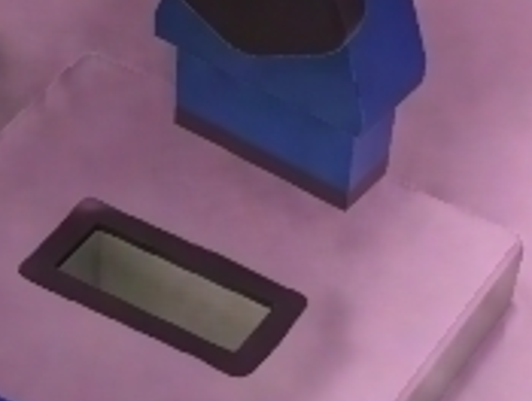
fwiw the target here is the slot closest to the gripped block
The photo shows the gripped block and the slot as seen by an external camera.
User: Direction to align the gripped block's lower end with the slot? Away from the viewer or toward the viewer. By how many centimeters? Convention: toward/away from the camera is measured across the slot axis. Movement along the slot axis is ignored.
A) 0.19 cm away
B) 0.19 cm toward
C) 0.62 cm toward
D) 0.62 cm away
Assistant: C
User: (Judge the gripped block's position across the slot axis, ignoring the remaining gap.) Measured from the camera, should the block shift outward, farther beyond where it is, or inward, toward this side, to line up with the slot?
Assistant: Inward
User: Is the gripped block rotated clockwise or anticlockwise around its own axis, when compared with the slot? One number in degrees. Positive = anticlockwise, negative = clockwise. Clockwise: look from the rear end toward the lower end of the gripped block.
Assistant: -5
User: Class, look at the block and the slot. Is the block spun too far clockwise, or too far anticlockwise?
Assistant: clockwise
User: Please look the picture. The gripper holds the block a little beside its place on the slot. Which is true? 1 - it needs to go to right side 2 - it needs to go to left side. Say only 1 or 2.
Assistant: 2
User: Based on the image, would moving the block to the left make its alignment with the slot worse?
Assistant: No
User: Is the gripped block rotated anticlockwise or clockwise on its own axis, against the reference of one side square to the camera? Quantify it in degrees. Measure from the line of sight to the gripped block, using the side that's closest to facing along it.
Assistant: 32° clockwise
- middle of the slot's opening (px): [164, 285]
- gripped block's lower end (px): [279, 147]
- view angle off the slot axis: 46°
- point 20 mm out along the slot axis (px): [170, 108]
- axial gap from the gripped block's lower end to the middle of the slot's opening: 1.15 cm
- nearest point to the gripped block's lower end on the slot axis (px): [167, 188]
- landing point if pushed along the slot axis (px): [270, 244]
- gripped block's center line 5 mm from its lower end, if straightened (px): [283, 101]
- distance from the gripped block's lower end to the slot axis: 1.13 cm
